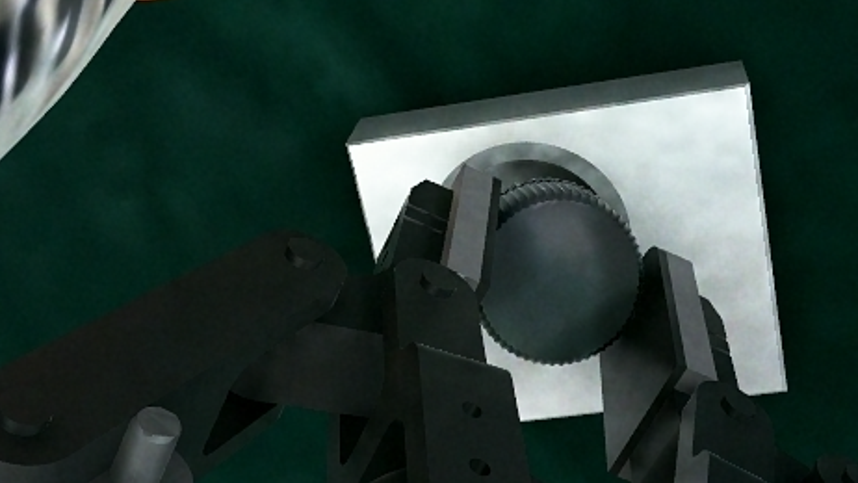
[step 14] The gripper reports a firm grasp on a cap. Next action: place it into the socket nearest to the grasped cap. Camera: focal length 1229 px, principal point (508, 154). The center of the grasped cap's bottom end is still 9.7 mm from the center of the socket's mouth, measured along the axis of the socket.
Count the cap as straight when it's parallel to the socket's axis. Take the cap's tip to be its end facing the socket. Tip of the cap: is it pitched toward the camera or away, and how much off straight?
Away, 17°
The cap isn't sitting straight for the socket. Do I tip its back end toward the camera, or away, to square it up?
Away
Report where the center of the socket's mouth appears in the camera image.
(528, 237)
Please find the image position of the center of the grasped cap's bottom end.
(543, 261)
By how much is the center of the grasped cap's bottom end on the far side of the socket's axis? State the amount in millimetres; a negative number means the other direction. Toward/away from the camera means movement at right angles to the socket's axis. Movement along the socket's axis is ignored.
-0.4
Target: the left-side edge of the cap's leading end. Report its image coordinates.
(459, 251)
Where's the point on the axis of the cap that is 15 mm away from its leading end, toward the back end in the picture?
(557, 278)
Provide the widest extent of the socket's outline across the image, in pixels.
167 px
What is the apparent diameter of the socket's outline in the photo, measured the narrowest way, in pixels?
151 px
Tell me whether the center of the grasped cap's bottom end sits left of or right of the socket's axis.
Right
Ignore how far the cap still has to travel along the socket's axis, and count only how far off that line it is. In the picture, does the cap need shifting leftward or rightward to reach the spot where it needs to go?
It needs shifting leftward.
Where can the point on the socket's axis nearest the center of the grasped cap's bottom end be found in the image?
(524, 261)
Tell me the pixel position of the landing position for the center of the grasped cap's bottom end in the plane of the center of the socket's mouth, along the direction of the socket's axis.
(546, 238)
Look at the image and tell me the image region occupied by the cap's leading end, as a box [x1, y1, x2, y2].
[458, 177, 626, 345]
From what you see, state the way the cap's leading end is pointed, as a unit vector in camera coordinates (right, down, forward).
[-0.12, -0.10, 0.99]
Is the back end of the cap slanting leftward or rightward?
It slants rightward.
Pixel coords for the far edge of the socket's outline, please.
(517, 311)
